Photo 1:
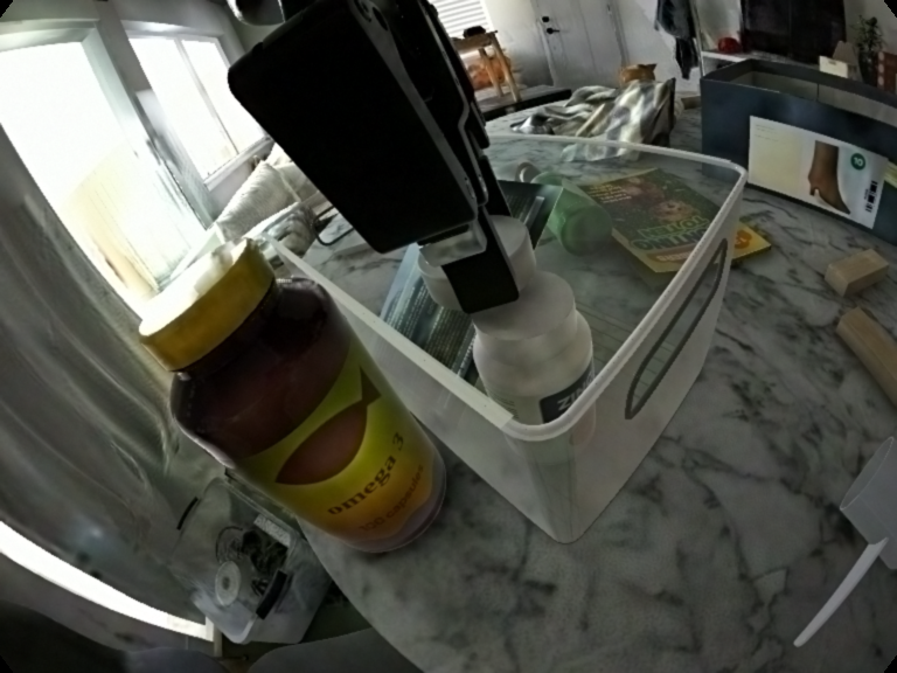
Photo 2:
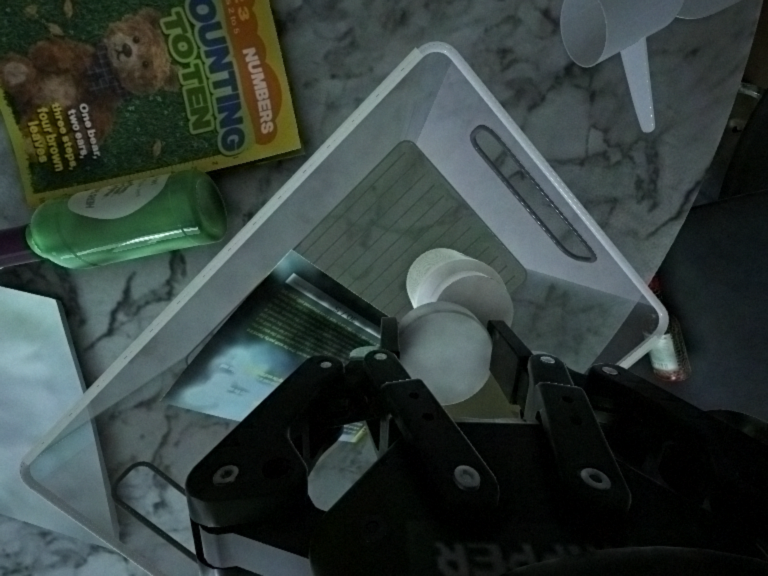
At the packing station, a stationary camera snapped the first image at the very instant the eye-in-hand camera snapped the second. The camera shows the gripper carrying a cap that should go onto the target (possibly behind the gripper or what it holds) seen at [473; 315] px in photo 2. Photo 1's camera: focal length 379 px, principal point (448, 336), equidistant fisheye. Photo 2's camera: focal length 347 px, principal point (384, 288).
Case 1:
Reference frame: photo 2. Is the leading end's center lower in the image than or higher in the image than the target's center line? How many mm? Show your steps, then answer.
Leading end at (438, 346), target at (473, 315)
Gap along the axis ≈ 4.3 mm
Pushed straight on, it lands at (436, 343)
Its miss has a component of 28.0 px down in the image
Scale that way ≈ 1.89 px/mm
Offset = 28.0 / 1.89 = 14.8 mm
So: lower, 14.8 mm
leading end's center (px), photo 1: (481, 273)
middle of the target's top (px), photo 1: (521, 301)
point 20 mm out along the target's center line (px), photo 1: (510, 259)
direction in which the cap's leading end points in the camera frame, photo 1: [0.33, 0.70, 0.64]
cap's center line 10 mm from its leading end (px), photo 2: (441, 354)
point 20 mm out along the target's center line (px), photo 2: (486, 327)
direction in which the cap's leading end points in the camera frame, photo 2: [-0.01, -0.22, 0.98]
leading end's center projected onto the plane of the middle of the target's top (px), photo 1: (484, 281)
